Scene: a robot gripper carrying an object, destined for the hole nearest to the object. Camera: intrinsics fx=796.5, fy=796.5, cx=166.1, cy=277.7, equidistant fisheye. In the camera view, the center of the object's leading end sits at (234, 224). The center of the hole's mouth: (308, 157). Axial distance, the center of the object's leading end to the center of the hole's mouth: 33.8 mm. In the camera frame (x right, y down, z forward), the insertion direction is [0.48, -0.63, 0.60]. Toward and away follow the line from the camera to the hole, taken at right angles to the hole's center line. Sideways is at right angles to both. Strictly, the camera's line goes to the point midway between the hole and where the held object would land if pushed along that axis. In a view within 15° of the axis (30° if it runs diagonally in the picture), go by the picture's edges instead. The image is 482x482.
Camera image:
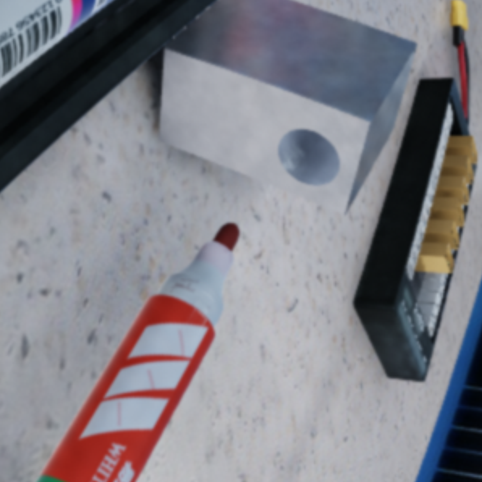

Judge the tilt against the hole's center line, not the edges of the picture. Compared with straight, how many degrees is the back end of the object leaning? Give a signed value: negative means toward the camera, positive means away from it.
+7°
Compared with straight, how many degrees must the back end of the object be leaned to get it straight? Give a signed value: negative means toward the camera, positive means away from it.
-7°
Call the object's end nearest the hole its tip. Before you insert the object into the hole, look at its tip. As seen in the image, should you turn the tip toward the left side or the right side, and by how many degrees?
The right side, 5 degrees
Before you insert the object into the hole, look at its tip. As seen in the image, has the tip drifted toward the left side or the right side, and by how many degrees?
The left side, 5 degrees
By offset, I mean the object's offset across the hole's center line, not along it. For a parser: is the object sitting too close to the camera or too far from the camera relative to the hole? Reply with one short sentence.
It is too close to the camera.
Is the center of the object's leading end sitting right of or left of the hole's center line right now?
left
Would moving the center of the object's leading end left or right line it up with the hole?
right
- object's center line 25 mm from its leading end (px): (182, 314)
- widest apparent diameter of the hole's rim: 67 px
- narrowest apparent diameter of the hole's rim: 50 px
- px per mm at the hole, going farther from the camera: 3.1
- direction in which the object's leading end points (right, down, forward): [0.45, -0.74, 0.50]
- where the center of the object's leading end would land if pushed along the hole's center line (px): (293, 142)
